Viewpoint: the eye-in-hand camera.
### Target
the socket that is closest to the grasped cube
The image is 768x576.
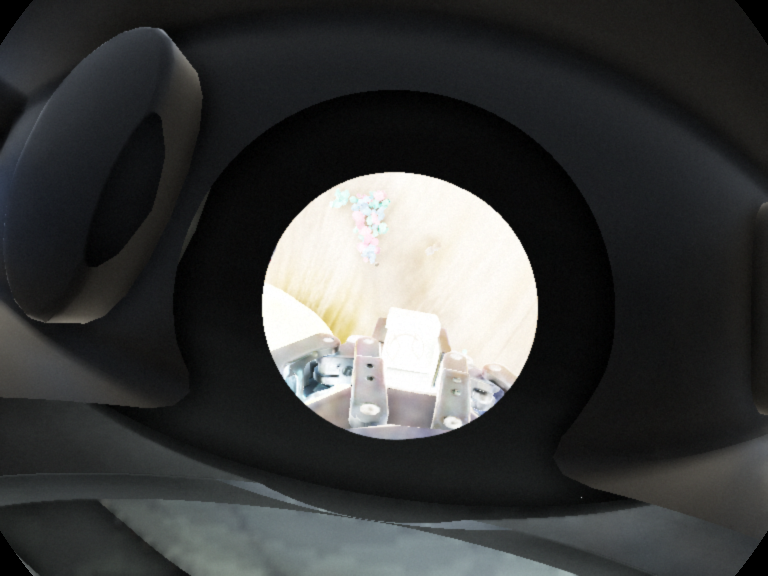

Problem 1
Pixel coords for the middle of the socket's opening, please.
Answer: [408, 362]
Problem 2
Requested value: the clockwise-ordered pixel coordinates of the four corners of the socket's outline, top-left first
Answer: [388, 350], [434, 356], [432, 376], [379, 369]
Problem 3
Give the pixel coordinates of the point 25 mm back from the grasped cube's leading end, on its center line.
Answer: [412, 322]
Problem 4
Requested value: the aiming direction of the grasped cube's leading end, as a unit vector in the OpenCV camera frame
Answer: [-0.16, 0.98, 0.12]
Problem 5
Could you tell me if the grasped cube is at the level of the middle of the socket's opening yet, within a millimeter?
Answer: No
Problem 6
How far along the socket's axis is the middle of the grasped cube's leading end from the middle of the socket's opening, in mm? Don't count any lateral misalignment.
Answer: 5.6 mm
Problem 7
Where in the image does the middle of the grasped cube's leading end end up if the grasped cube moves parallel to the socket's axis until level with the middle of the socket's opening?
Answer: [404, 369]
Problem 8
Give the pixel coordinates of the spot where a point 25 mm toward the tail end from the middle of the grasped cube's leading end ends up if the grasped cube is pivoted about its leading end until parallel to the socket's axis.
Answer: [409, 323]
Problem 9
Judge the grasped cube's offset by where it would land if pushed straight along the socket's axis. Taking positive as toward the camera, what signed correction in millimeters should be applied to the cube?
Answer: -11.4 mm
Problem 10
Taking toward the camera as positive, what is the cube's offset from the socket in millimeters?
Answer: 11.4 mm
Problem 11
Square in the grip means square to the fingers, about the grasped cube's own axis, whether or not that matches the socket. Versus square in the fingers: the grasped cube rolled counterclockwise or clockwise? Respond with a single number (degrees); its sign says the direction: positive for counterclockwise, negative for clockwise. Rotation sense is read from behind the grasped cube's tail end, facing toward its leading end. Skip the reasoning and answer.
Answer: -0.6
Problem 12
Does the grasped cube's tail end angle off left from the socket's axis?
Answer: No
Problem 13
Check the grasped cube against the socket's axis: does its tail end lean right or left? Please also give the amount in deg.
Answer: Right, 4.7°
